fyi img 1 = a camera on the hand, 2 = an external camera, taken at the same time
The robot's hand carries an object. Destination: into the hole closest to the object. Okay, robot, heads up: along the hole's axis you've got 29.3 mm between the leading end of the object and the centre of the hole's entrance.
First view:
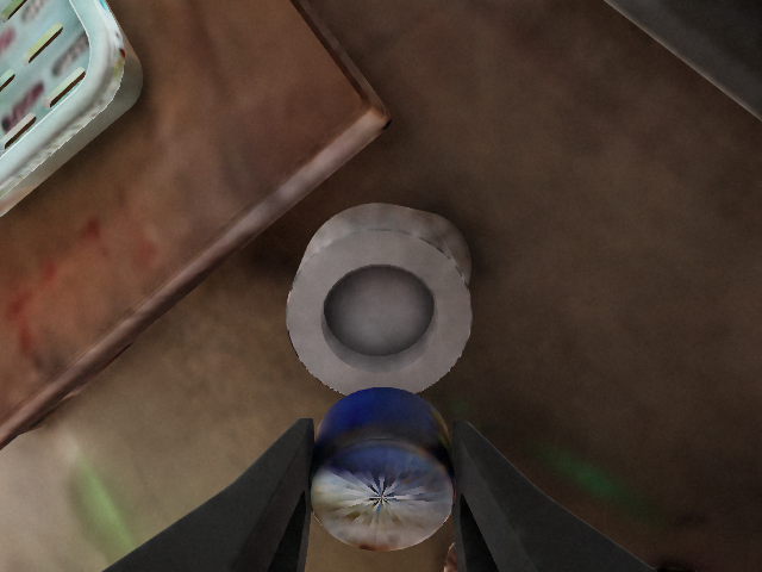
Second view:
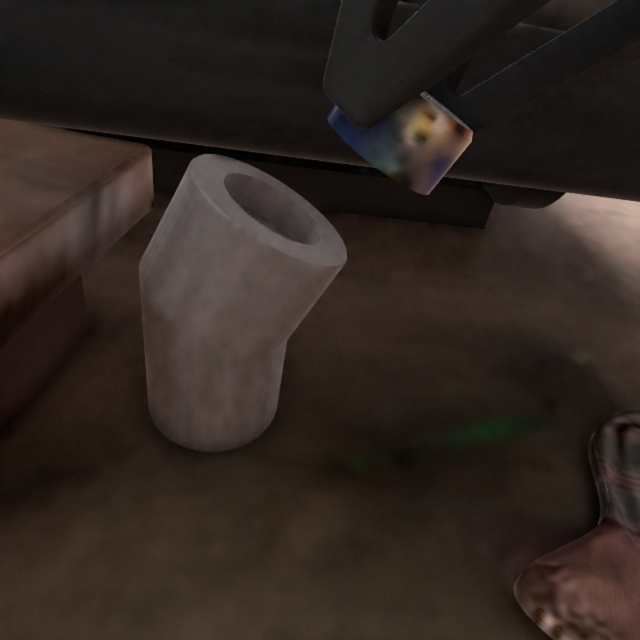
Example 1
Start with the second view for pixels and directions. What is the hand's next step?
Tilt the object's rear end 2.0° away from the camera, pivoting on its leading end. Move the object 15 mm left and 10 mm away from the camera. Then push it straight in.
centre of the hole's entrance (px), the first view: x=379, y=320
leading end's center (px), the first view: x=382, y=444
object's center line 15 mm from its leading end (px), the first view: x=382, y=493
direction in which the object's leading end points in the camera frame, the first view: [0.00, -0.36, 0.93]
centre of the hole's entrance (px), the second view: x=274, y=208
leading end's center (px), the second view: x=379, y=154
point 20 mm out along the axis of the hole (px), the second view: x=314, y=145
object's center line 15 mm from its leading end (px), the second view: x=420, y=97
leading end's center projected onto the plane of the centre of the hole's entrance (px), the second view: x=312, y=249
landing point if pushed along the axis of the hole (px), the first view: x=379, y=379
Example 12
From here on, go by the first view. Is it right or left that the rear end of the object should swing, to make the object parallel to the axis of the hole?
right
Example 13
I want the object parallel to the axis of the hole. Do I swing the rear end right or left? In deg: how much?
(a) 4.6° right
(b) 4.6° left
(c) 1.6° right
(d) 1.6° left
c
